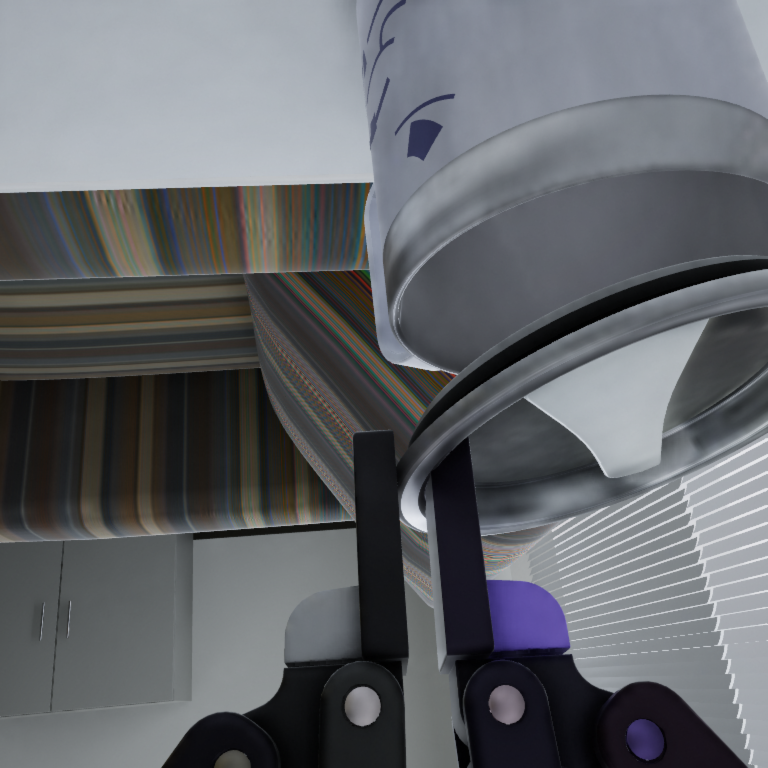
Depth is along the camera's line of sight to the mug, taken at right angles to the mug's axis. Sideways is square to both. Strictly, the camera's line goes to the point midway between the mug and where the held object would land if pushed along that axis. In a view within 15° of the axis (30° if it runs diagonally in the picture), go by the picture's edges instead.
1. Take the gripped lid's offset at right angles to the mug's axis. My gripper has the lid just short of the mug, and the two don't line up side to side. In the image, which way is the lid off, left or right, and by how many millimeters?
Left, 1.4 mm
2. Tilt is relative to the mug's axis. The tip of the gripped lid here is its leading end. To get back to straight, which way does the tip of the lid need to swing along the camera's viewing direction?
Toward the camera
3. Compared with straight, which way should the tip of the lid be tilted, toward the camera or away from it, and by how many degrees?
Toward the camera, 1.6°
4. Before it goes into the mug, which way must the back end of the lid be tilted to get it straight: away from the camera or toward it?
The back end must be tilted 1.6° away from the camera.
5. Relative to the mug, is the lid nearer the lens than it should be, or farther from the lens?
Nearer
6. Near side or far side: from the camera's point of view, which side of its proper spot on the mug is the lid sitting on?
Near side
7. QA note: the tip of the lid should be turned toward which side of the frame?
Right
